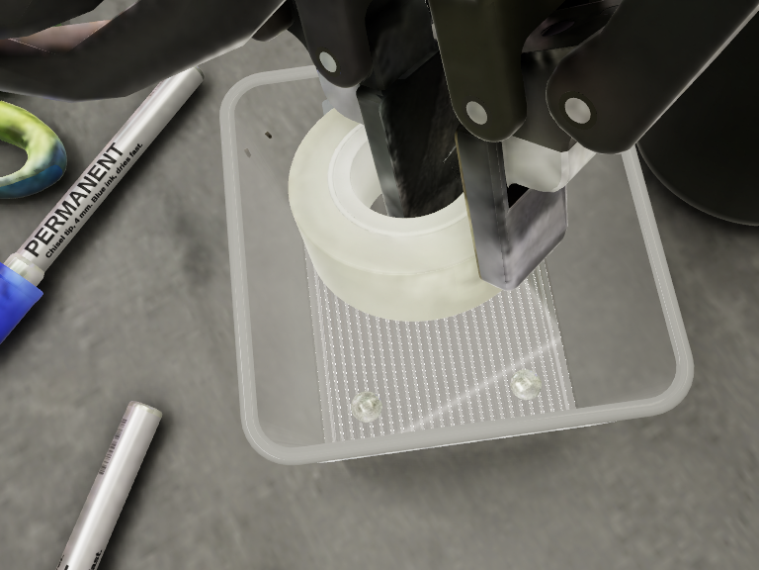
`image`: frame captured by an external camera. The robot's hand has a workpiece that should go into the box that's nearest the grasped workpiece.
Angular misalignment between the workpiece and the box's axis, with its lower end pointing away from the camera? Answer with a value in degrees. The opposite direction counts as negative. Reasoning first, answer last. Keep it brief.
Lower end at (425, 223)
10 mm back along its center line: (420, 196)
If it were straight, that would be at (426, 204)
The difference has a component of 8.7 px away from the camera
At about 4.2 px/mm, that's 8.7 / 4.2 = 2.1 mm
Its top leans asin(2.1 / 10) = 12° that way, so its lower end points toward the camera
Final answer: -12
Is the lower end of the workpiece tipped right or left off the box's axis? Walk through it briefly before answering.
Lower end at (425, 223)
10 mm back along its center line: (420, 196)
If it were straight, that would be at (426, 204)
The difference has a component of 6.0 px left
At about 4.64 px/mm, that's 6.0 / 4.64 = 1.3 mm
Its top leans asin(1.3 / 10) = 7° that way, so its lower end points right
Final answer: Right
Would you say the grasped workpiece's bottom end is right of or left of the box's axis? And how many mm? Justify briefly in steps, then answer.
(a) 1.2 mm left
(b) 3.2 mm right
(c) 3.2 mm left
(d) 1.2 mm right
Lower end at (425, 223), box at (439, 227)
Gap along the axis ≈ 8.5 mm
Pushed straight in, it lands at (425, 238)
Its miss has a component of 13.7 px left
Scale that way ≈ 4.22 px/mm
Offset = 13.7 / 4.22 = 3.2 mm
Final answer: c
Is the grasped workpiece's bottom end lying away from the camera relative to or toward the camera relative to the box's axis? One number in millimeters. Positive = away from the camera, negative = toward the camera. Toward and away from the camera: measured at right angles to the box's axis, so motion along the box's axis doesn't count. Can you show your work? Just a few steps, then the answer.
Lower end at (425, 223), box at (439, 227)
Gap along the axis ≈ 8.5 mm
Pushed straight in, it lands at (425, 238)
Its miss has a component of 11.4 px toward the camera
Scale that way ≈ 3.88 px/mm
Offset = 11.4 / 3.88 = 2.9 mm
Final answer: -2.9
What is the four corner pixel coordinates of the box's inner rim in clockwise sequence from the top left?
(230, 86), (592, 35), (688, 394), (259, 454)
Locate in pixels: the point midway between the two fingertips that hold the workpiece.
(479, 231)
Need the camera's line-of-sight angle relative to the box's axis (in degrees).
24 deg
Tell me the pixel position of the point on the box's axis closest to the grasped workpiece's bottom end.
(440, 212)
